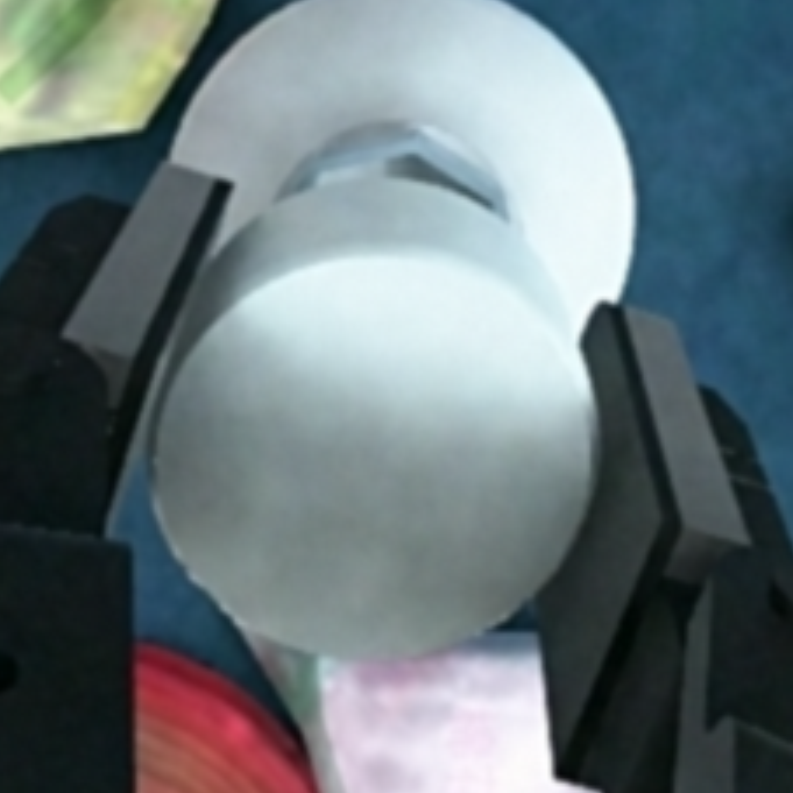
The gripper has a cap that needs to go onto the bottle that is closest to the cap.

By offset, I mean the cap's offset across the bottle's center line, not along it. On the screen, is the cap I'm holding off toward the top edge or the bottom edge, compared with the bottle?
bottom

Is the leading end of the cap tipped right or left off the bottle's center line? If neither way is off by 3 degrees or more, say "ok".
ok

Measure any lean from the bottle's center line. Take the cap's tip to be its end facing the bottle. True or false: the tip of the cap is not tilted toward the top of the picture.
False

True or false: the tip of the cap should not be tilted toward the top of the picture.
True

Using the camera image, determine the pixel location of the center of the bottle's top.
(391, 275)

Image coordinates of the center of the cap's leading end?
(376, 369)

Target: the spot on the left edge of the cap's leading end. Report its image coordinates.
(175, 373)

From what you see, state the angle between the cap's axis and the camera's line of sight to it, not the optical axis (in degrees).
25

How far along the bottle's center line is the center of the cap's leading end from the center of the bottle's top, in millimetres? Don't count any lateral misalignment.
Hard to tell from nearly end-on: about 16 to 33 mm. A side view would help.

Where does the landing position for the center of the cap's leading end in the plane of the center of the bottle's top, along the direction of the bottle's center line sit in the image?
(386, 300)

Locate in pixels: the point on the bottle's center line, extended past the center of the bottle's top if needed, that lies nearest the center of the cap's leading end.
(383, 337)
